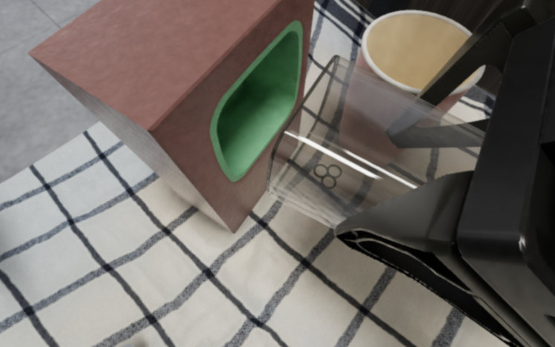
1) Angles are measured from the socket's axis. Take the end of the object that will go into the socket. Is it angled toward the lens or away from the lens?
Toward the lens
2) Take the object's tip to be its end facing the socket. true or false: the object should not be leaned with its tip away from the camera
false
